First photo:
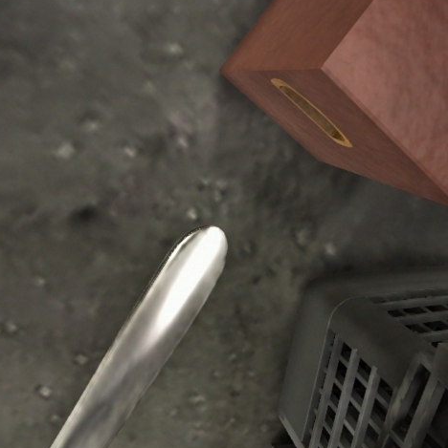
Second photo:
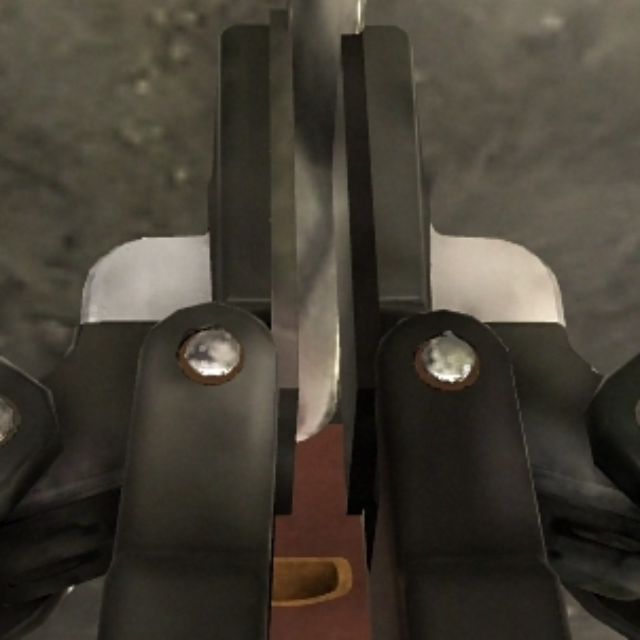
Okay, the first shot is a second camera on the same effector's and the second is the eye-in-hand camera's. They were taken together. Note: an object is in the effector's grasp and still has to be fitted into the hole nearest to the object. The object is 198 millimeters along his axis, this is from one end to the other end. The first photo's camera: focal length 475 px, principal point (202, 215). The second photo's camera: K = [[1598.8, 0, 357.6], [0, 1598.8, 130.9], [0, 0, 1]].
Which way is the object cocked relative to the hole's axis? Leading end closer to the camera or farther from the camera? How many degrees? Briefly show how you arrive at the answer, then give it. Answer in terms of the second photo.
Leading end at (291, 436)
50 mm back along its center line: (305, 213)
If it were straight, that would be at (308, 153)
The difference has a component of 53.4 px closer to the camera
At about 5.0 px/mm, that's 53.4 / 5.0 = 10.7 mm
Its rear end leans asin(10.7 / 50) = 12° that way, so its leading end points farther from the camera
So: Farther, 12°
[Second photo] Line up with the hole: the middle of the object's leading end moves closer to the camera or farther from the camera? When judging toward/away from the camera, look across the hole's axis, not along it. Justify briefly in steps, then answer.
The second photo: leading end at (291, 436), hole at (281, 581)
The first photo: leading end at (218, 228), hole at (314, 114)
Let g be the gap along the axis, d the offset away from the second photo's camera, and s the offset to the right in the second photo
s ≈ 0.3 mm
In the second photo it looks 19.8 mm out along the axis: 0.63 g + 0.78 d = 19.8
In the first photo it looks 29.2 mm out along the axis: 0.97 g + 0.2 d - 0.11 s = 29.2
Solving: g = 29.9 mm, d = 1.3 mm
So: Closer
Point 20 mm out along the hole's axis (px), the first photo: (251, 194)
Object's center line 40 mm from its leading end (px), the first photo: (108, 400)
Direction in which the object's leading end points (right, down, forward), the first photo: [0.54, -0.83, 0.13]
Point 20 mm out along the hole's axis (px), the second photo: (287, 491)
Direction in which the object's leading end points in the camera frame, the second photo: [-0.06, 0.67, 0.74]
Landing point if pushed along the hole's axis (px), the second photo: (284, 572)
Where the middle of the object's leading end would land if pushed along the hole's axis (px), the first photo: (309, 112)
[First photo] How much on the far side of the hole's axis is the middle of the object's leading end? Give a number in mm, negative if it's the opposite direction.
1.3
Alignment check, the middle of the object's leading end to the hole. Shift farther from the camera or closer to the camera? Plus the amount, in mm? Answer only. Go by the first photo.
Closer, 1.3 mm
